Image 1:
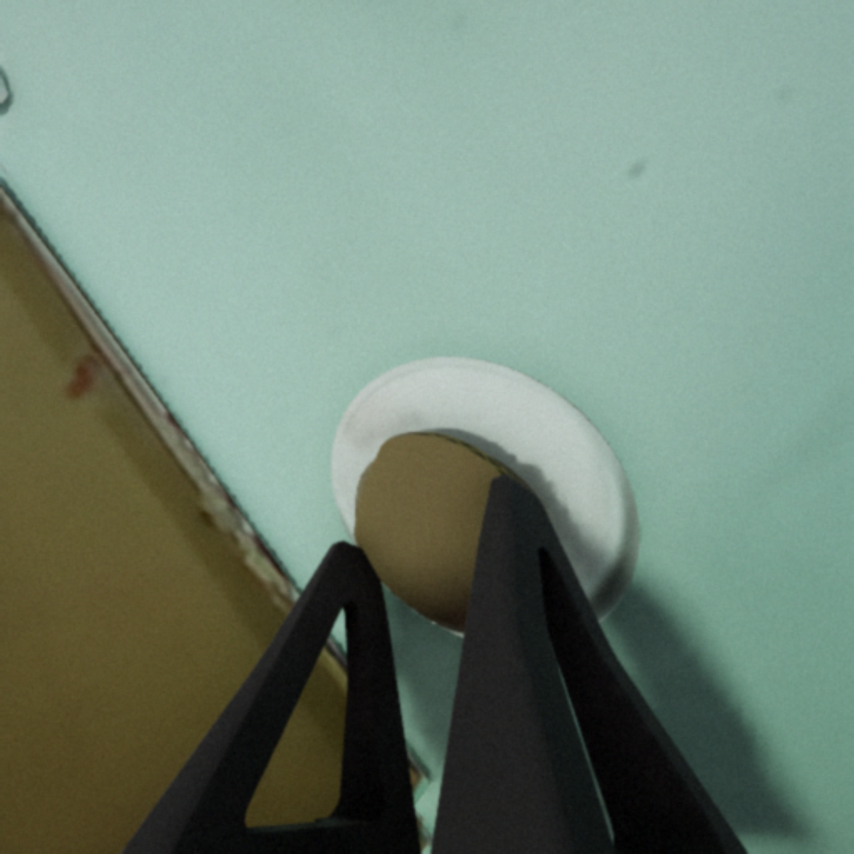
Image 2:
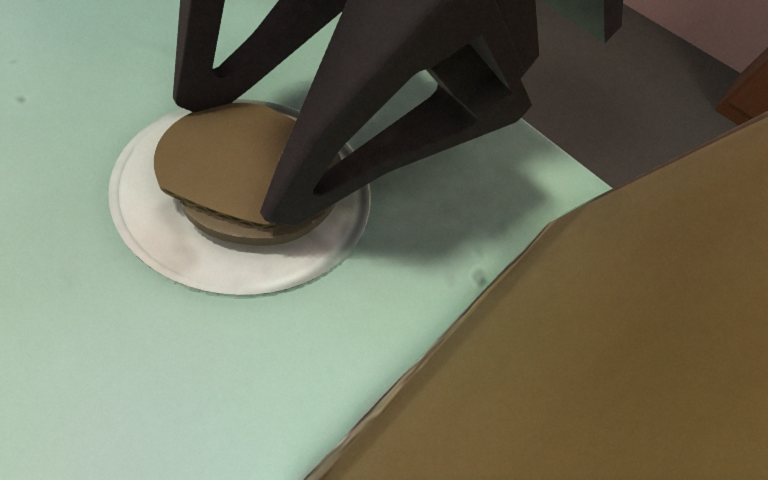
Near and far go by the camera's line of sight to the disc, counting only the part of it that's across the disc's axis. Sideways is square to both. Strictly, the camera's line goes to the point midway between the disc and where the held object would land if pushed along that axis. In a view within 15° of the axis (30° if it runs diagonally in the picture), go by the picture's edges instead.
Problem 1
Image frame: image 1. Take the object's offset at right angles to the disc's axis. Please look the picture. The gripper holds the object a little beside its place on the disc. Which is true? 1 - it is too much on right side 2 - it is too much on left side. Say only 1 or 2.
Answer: 2

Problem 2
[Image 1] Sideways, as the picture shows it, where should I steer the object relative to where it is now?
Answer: Further right

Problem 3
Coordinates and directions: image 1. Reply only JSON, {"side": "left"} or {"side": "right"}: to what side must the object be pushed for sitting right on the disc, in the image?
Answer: {"side": "right"}

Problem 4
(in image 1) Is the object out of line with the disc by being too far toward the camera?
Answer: Yes

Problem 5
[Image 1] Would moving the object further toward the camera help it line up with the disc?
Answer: No
